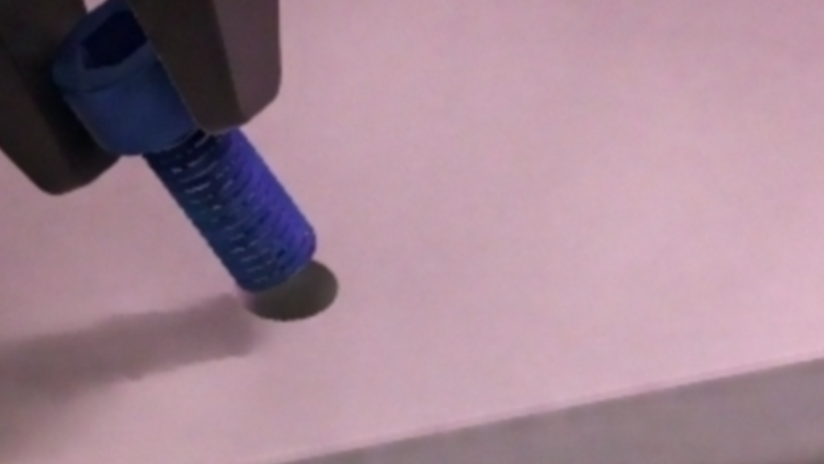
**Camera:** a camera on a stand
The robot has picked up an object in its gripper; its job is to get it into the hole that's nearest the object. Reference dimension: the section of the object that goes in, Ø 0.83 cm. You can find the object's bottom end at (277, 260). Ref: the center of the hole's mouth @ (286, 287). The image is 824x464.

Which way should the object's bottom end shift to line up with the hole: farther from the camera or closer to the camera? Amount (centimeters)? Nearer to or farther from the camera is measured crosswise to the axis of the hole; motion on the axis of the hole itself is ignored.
0.33 cm farther

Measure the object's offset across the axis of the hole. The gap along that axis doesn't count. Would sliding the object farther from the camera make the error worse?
No

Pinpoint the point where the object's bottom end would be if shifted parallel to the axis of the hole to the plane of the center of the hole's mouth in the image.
(278, 310)

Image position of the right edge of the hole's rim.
(337, 286)

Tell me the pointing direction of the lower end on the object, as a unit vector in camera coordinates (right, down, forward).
[0.46, 0.68, 0.58]

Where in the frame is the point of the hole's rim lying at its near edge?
(286, 319)

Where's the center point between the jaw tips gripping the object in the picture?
(184, 140)

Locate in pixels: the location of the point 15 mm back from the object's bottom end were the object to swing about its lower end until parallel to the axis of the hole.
(275, 123)
